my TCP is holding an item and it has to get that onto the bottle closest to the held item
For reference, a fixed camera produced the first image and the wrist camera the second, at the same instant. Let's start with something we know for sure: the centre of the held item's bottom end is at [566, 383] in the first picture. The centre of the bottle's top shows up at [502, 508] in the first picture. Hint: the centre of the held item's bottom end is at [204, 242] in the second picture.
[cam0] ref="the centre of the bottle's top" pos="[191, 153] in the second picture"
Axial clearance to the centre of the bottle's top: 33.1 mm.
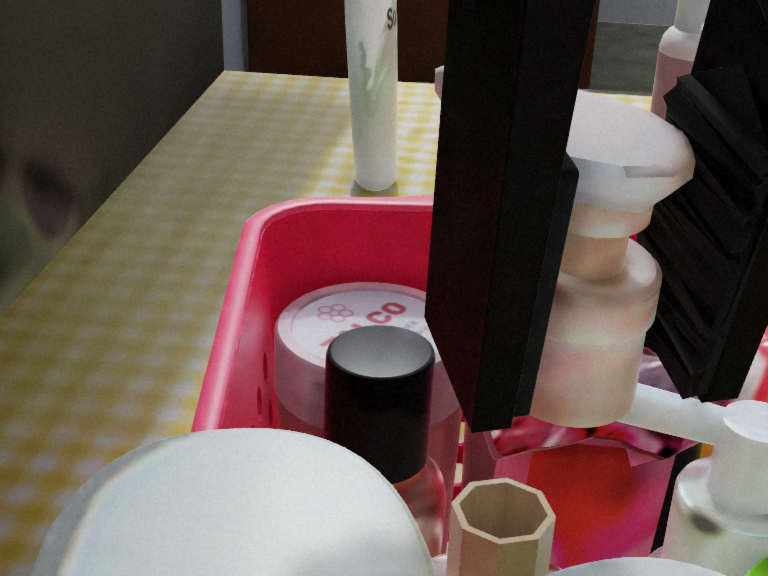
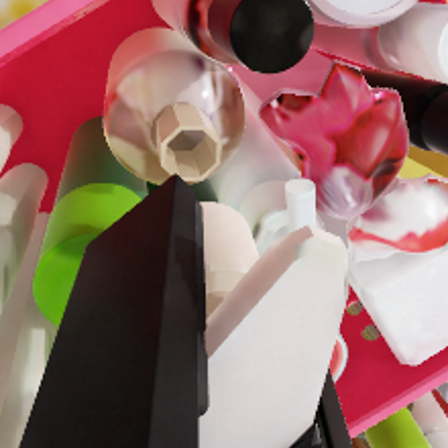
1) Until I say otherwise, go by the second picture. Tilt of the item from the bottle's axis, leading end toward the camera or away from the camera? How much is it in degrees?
3° toward
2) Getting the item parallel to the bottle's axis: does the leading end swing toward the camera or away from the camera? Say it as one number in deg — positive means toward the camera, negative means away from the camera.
-3
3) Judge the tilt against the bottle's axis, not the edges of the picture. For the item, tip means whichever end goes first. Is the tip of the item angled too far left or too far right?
Too far right
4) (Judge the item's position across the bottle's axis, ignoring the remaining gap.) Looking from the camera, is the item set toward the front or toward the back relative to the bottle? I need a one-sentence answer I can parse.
It is set toward the back.
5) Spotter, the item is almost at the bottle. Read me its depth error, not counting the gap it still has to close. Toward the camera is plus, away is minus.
-9.2 mm
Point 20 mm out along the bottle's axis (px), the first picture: [511, 423]
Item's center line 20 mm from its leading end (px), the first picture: [585, 287]
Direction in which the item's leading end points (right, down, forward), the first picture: [-0.06, 0.84, 0.54]
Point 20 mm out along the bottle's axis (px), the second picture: [202, 182]
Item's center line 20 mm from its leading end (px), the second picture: [214, 301]
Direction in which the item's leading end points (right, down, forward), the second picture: [-0.12, -0.38, 0.92]
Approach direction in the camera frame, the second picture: [-0.18, -0.31, 0.93]
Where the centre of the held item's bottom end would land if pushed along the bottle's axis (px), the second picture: [187, 182]
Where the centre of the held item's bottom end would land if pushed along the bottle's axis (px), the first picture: [547, 531]
